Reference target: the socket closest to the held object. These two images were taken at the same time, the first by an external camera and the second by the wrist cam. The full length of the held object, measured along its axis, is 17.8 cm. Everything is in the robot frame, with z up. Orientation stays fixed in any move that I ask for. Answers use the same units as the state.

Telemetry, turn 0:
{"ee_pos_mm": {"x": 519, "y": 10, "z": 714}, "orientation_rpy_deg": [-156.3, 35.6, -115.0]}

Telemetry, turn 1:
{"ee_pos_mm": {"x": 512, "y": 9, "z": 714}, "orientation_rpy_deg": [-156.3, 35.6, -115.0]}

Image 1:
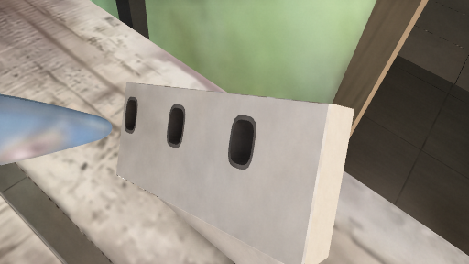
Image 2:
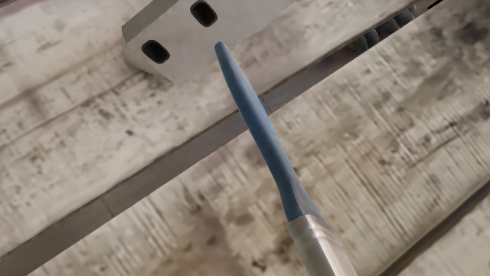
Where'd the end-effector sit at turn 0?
{"x": 519, "y": 10, "z": 714}
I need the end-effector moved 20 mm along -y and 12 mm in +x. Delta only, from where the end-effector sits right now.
{"x": 12, "y": -20, "z": 0}
